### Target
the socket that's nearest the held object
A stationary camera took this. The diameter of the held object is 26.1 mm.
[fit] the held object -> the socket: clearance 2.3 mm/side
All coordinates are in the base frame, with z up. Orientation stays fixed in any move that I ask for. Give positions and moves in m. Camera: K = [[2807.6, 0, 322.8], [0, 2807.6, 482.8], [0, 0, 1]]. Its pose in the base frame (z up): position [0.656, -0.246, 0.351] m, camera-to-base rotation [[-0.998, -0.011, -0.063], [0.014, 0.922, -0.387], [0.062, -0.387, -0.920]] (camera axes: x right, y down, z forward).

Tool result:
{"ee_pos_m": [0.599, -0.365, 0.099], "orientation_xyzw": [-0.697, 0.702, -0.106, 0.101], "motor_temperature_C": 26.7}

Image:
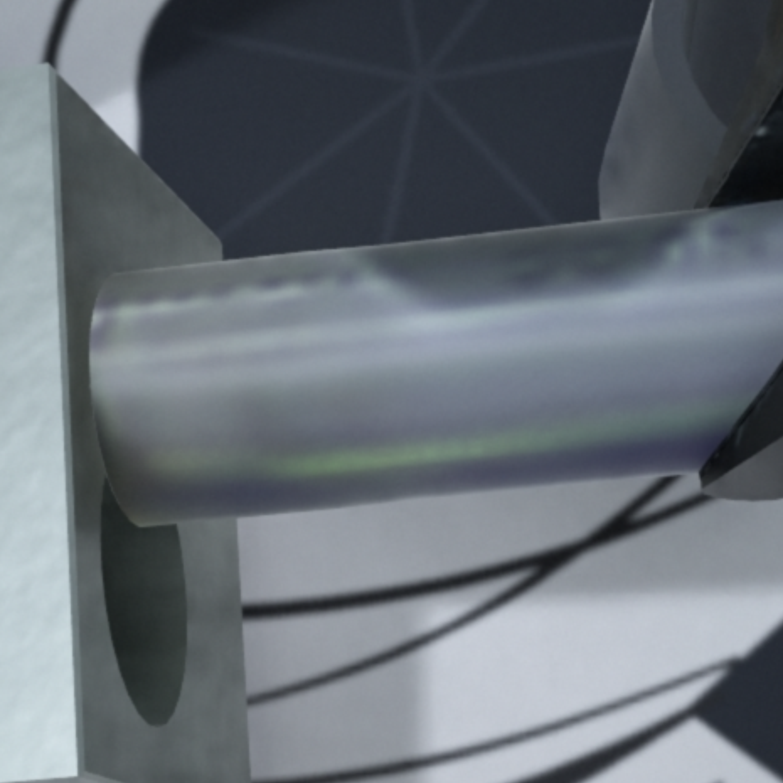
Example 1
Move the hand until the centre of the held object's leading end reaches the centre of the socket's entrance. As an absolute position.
[0.597, -0.350, 0.088]
